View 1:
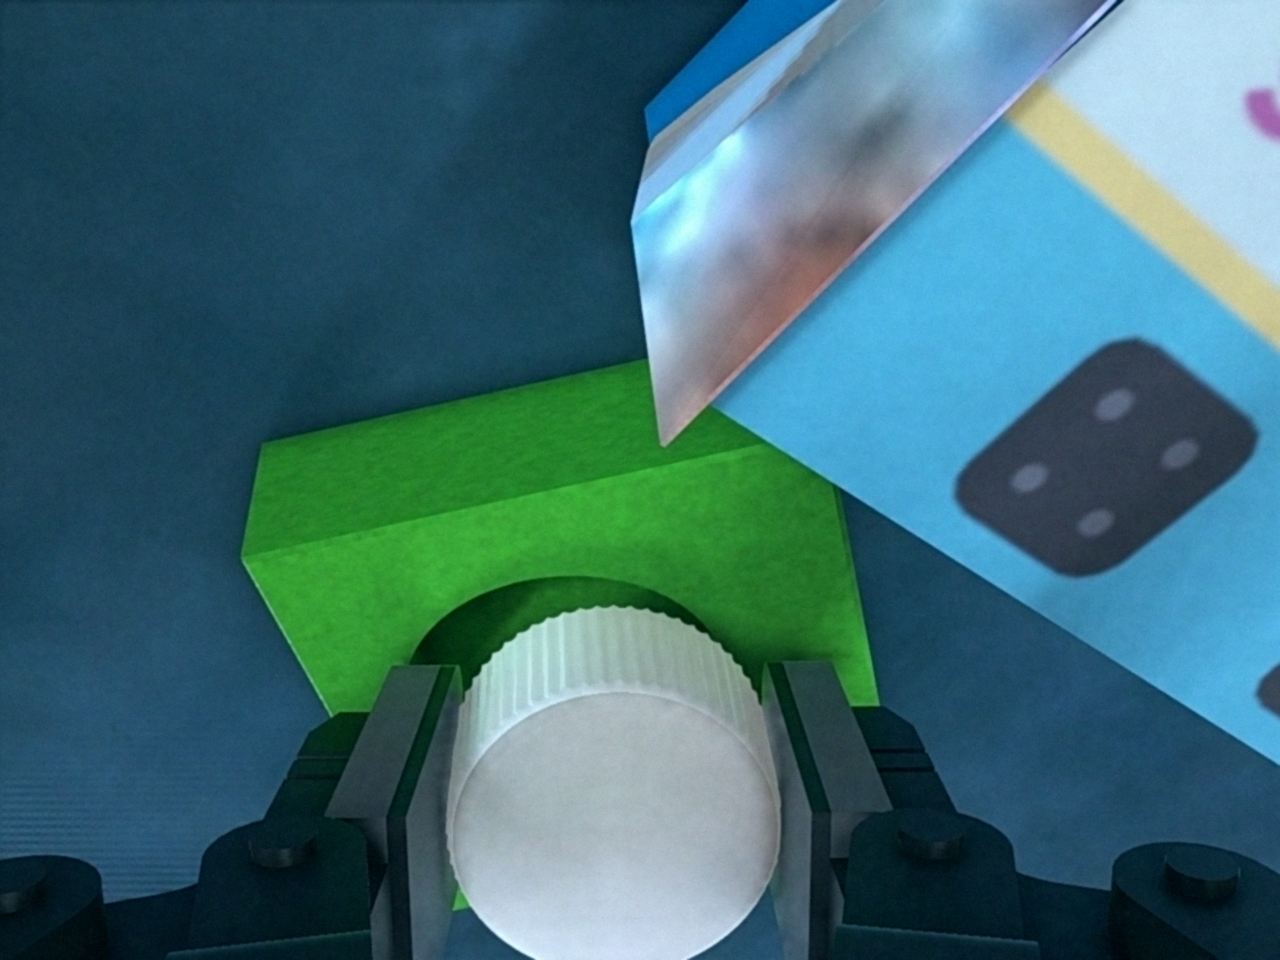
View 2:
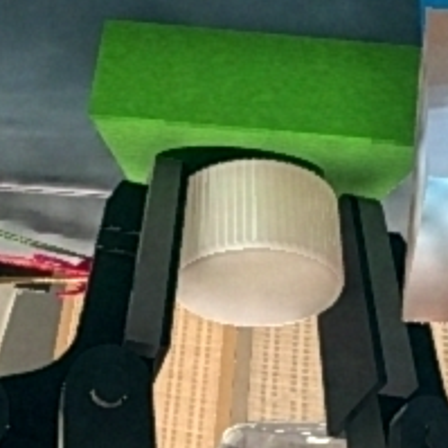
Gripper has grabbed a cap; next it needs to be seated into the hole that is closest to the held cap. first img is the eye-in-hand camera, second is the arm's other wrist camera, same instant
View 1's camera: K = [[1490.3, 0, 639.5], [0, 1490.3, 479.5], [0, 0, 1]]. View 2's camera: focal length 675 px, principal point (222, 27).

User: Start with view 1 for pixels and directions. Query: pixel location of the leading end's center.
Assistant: (610, 748)
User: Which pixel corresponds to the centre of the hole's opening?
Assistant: (566, 689)
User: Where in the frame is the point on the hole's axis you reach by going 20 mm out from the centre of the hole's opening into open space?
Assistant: (573, 847)
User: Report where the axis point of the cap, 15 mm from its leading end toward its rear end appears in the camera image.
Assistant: (615, 825)
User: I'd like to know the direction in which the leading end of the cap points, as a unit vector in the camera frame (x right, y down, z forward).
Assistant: [-0.05, -0.32, 0.95]
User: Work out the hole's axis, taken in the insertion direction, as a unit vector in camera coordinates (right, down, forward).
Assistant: [-0.07, -0.65, 0.75]
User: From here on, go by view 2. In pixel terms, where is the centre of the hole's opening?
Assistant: (238, 169)
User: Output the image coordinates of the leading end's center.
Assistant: (254, 206)
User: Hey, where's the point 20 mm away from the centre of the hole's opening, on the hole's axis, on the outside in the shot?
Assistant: (230, 275)
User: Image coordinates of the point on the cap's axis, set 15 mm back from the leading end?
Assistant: (255, 278)
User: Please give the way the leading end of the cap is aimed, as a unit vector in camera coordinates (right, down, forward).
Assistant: [0.02, -0.69, 0.73]
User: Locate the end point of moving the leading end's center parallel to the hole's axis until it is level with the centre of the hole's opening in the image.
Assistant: (256, 174)
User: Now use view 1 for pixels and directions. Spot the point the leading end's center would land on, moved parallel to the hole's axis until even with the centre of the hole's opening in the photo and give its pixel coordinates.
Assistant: (607, 700)
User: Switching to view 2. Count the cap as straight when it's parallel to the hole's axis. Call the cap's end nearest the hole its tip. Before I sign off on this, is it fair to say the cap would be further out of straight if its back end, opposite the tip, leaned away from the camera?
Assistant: No
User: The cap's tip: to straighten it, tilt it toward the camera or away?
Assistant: Toward, by 22°.
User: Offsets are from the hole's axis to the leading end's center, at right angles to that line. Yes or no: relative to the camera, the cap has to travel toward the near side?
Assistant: Yes
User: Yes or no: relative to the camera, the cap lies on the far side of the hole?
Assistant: Yes
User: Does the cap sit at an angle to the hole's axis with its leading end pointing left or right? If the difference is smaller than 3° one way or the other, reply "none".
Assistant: left
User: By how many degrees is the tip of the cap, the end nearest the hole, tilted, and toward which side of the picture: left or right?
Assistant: 4° to the left
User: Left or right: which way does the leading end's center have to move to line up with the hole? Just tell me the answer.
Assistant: left
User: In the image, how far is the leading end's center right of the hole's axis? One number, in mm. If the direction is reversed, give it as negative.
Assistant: 4
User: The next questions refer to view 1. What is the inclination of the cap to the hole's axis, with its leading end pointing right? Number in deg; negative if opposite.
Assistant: 1
